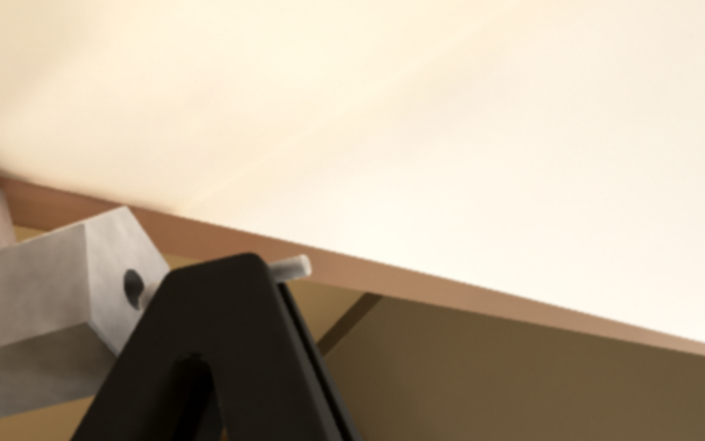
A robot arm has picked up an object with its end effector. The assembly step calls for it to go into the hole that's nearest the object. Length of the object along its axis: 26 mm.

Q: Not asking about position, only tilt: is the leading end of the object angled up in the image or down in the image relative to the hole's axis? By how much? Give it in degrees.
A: Up, 2°

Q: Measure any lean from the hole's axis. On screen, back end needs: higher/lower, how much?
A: Higher, 2°

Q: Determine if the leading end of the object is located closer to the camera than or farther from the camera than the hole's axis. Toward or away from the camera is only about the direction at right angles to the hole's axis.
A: Closer

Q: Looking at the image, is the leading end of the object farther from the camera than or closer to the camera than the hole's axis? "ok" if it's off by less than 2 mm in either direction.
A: Closer

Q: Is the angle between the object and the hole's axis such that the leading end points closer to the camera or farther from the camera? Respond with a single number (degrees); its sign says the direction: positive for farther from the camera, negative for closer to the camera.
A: 6

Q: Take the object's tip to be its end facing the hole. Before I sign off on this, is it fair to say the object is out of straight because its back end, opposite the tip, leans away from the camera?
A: No

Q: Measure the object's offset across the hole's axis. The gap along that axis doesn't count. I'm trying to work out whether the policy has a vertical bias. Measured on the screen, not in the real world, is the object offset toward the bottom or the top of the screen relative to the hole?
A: Bottom

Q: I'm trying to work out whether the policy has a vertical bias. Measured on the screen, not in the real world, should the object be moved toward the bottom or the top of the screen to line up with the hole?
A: Top
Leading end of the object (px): [145, 304]
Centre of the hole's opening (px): [135, 289]
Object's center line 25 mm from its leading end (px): [301, 267]
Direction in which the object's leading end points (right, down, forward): [-0.86, 0.24, 0.44]
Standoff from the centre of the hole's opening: 0.32 cm
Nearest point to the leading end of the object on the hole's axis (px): [152, 284]
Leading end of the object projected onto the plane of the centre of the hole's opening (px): [126, 310]
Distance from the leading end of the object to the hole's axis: 0.49 cm
